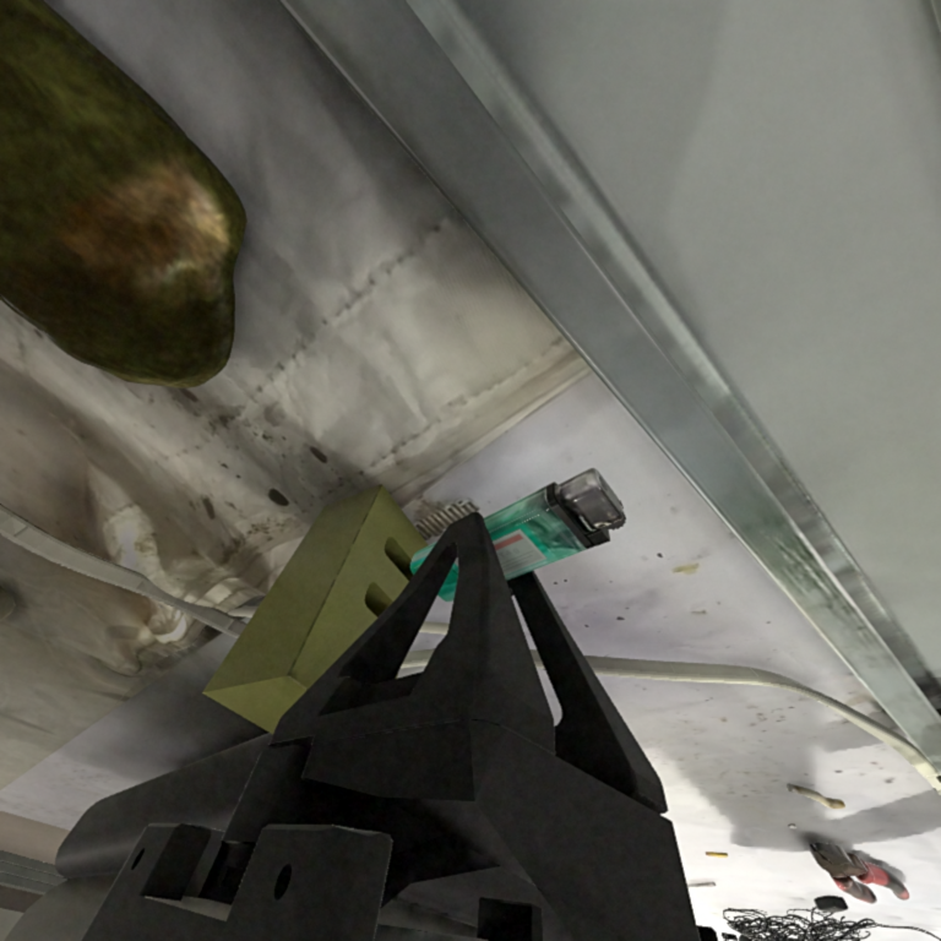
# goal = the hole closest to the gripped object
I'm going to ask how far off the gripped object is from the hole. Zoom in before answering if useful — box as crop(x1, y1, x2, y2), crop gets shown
crop(230, 330, 670, 770)
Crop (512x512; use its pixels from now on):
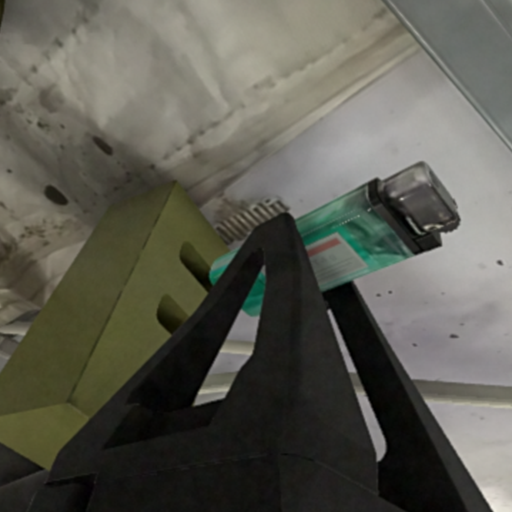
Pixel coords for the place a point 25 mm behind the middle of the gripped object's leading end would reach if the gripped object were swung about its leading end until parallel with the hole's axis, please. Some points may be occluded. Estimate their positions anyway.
(298,271)
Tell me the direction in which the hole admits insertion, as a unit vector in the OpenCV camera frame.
[-0.89, 0.33, 0.33]
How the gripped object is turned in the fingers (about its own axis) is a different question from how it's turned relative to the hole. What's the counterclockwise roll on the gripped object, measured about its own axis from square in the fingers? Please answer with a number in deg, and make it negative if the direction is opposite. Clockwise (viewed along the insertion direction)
-6
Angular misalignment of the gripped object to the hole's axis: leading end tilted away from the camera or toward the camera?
away
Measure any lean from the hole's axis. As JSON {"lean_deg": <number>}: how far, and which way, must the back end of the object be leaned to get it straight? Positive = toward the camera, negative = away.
{"lean_deg": -12}
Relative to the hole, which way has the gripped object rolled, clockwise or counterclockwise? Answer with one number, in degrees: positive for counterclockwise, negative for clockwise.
-3
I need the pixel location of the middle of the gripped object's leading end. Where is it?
(234,289)
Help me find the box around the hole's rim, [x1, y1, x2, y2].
[156, 293, 201, 355]
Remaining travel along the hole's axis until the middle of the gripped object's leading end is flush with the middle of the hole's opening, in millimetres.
26 mm
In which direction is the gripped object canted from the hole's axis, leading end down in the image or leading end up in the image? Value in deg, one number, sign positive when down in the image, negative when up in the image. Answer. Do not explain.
+6
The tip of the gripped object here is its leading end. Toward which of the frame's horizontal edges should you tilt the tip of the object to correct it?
Toward the top edge
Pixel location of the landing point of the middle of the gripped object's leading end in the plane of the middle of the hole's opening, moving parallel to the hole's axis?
(175,305)
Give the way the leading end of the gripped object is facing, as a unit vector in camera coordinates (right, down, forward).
[-0.75, 0.45, 0.48]
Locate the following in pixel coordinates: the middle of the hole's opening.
(180,324)
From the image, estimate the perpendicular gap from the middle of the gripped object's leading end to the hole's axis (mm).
7
